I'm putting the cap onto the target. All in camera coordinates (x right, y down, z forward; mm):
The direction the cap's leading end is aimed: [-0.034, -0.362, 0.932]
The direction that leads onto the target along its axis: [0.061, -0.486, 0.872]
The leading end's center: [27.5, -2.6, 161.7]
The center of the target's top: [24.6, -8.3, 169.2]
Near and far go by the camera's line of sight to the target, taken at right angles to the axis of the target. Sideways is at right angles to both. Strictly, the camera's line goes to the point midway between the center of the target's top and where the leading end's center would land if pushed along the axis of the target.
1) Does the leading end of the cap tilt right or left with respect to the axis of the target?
Left
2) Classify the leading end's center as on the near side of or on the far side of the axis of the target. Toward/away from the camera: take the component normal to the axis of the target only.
Far side
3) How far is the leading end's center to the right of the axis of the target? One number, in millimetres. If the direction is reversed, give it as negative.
3
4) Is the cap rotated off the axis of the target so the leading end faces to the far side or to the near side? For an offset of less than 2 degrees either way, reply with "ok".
Far side
